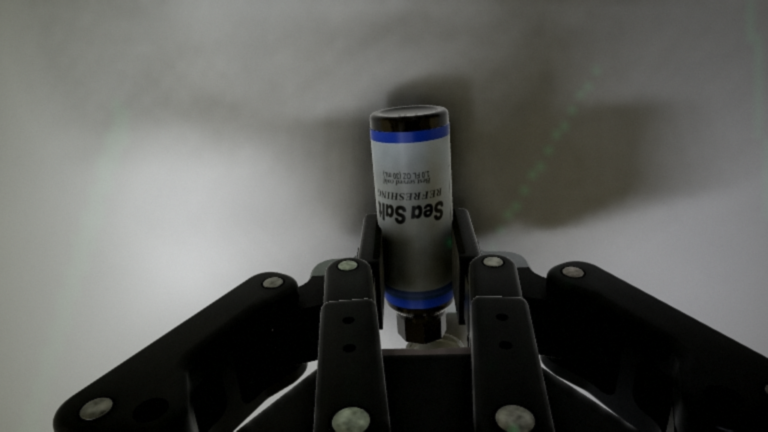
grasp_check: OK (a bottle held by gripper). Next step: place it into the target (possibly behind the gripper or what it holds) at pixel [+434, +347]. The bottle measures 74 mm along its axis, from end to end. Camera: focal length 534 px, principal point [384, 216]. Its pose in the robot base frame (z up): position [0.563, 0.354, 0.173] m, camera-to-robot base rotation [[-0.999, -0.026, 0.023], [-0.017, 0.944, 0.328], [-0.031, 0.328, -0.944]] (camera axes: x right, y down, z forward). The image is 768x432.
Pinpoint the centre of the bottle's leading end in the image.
[422, 330]
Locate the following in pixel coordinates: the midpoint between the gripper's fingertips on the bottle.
[416, 236]
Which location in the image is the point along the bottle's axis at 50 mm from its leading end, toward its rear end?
[413, 190]
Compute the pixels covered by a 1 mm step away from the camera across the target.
1.6
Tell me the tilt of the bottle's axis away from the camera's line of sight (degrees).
58 deg
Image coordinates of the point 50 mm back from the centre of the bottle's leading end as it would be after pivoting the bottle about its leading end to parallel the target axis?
[414, 189]
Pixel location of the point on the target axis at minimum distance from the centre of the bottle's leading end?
[433, 327]
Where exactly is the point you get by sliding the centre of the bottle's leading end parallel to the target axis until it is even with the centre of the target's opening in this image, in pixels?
[423, 351]
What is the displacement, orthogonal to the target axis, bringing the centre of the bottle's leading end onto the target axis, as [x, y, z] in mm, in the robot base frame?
[-4.0, -0.4, -1.9]
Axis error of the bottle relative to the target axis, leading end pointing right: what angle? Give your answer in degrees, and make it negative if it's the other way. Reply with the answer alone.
0
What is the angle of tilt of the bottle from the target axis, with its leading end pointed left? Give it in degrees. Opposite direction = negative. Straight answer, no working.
0
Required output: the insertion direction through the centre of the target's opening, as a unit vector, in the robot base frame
[-0.09, 1.00, 0.00]
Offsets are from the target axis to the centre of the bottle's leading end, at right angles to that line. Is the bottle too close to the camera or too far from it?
Too close
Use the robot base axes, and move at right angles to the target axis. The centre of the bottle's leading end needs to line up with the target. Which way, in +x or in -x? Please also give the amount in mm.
-x, 4.0 mm
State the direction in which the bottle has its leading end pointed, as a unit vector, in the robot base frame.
[-0.09, 1.00, 0.00]
